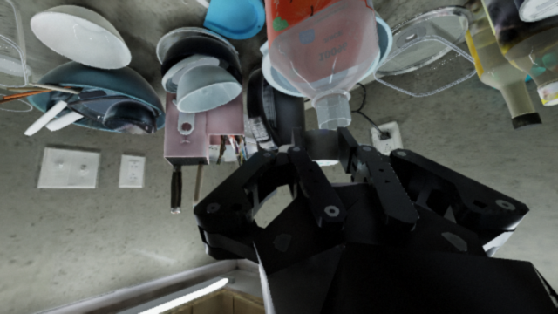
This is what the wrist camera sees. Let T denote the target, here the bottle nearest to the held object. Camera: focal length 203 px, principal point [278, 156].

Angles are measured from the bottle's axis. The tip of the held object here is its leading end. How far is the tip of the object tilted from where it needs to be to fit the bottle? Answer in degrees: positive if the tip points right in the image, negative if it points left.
+4.5°

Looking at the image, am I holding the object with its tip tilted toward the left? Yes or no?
No

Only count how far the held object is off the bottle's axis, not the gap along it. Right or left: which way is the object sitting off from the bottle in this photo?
left

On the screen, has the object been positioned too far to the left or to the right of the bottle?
It has been positioned too far to the left.

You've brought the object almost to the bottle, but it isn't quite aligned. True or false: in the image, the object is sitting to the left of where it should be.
True
